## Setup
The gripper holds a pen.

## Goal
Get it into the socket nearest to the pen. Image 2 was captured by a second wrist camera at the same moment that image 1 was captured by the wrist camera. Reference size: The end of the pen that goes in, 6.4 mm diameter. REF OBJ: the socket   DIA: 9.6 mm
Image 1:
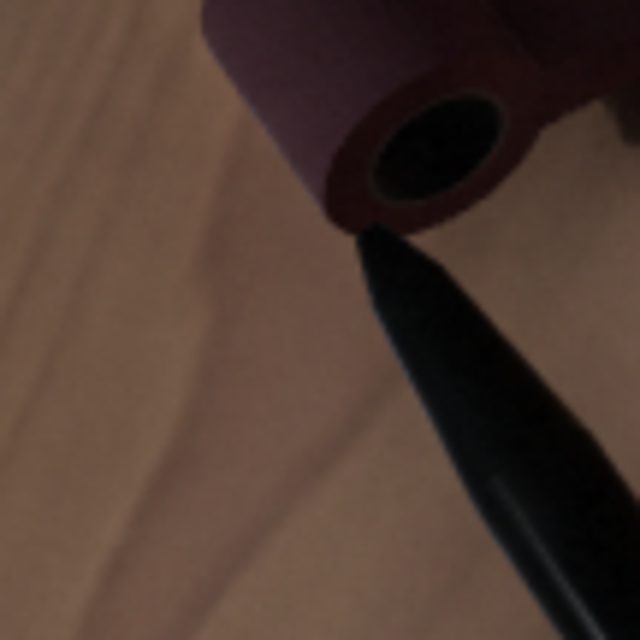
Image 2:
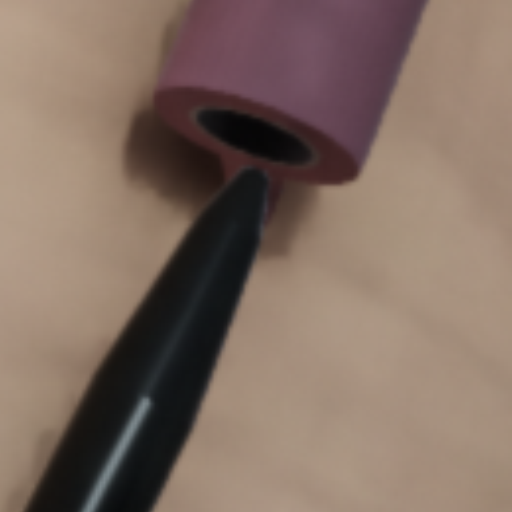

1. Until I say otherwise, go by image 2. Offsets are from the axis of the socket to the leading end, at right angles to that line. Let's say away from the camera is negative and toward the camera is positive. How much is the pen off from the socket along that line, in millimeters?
+7.9 mm
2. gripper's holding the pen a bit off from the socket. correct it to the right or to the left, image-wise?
to the left
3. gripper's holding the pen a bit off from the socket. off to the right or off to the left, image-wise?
to the right
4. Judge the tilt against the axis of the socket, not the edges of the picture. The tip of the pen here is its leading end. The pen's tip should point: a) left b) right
a
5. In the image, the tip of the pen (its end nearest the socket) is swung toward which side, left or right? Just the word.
right
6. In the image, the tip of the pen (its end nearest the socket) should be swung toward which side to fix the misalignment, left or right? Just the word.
left
